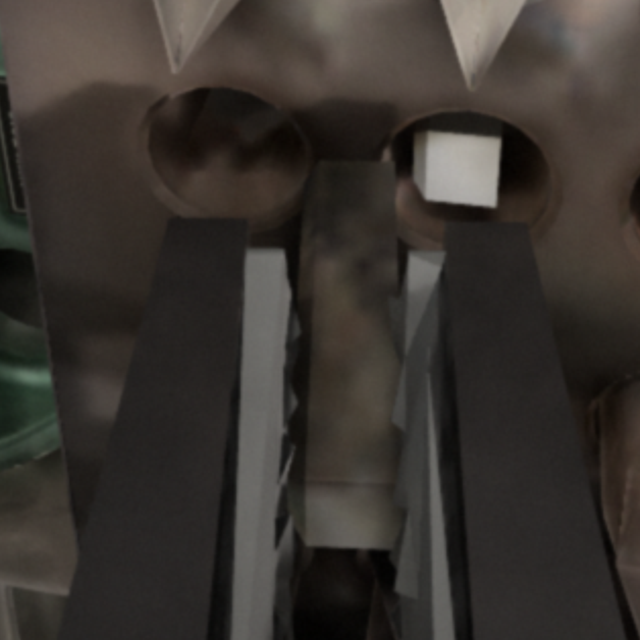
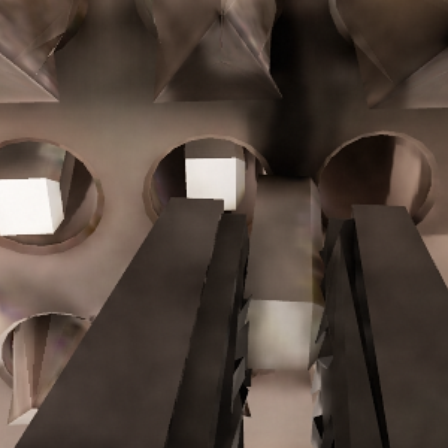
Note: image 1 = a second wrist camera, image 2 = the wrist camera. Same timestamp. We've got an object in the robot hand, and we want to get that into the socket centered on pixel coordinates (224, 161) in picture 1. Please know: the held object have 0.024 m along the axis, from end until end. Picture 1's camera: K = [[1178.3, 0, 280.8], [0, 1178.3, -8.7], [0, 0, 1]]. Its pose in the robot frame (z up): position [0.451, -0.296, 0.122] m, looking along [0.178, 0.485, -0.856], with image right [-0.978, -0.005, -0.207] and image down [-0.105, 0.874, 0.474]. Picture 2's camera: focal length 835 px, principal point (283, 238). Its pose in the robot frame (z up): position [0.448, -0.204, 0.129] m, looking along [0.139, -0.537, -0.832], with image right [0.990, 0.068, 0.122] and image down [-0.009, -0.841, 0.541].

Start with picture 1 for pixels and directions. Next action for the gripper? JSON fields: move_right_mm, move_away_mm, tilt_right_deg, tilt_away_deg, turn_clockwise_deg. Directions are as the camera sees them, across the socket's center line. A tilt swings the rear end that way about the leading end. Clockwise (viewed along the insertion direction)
{"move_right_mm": -9.0, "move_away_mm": 2.7, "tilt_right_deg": -10, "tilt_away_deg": -3, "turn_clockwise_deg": 0}
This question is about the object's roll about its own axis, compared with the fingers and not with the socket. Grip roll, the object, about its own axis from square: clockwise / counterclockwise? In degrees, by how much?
Clockwise, 1°
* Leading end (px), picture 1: (349, 193)
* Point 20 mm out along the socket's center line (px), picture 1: (137, 371)
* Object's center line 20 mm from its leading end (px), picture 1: (345, 454)
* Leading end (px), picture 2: (288, 203)
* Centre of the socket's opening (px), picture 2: (376, 189)
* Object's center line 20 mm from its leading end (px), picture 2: (283, 310)
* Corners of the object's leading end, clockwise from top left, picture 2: (258, 173), (320, 177), (316, 232), (256, 229)
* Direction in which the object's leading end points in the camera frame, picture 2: [0.02, -0.45, 0.89]
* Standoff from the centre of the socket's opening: 2 mm
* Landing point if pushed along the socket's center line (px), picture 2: (285, 192)
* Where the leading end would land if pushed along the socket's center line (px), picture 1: (354, 174)
